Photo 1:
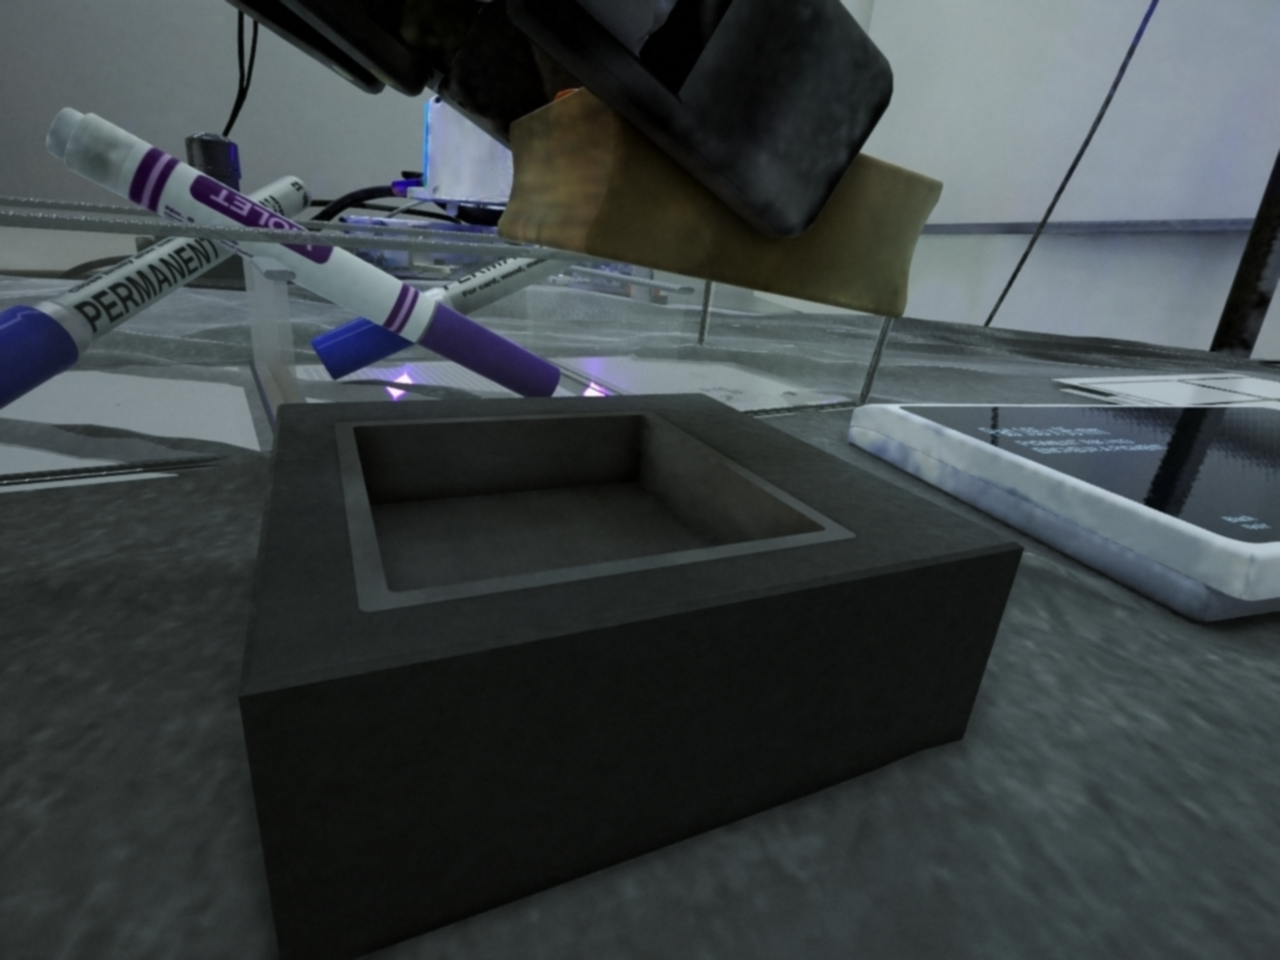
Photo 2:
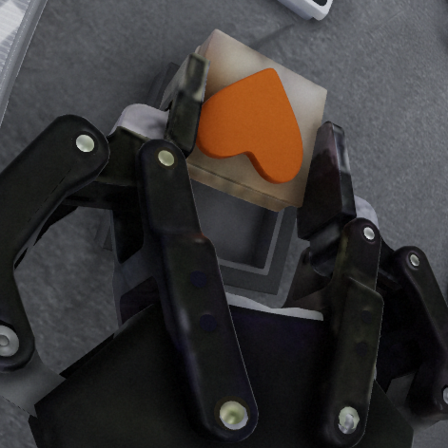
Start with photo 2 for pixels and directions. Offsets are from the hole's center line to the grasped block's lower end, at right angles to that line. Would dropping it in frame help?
Yes

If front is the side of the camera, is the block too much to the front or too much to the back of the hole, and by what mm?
Too much to the front, 3 mm.

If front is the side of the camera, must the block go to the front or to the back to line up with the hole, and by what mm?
To the back, 3 mm.

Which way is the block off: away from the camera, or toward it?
toward

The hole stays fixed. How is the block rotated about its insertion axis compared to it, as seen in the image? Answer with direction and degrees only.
clockwise 3 degrees

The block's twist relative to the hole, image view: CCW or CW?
CW

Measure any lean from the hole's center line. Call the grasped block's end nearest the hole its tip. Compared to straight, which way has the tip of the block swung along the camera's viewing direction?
Toward the camera

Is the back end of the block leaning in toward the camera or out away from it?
away

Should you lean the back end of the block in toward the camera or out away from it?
toward

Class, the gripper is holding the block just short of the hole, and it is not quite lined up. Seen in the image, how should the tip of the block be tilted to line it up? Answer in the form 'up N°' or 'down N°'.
up 6°

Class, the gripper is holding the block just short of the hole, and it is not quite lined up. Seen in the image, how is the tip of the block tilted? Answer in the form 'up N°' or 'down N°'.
down 6°

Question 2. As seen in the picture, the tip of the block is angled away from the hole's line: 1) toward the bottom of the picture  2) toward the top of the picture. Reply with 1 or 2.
1
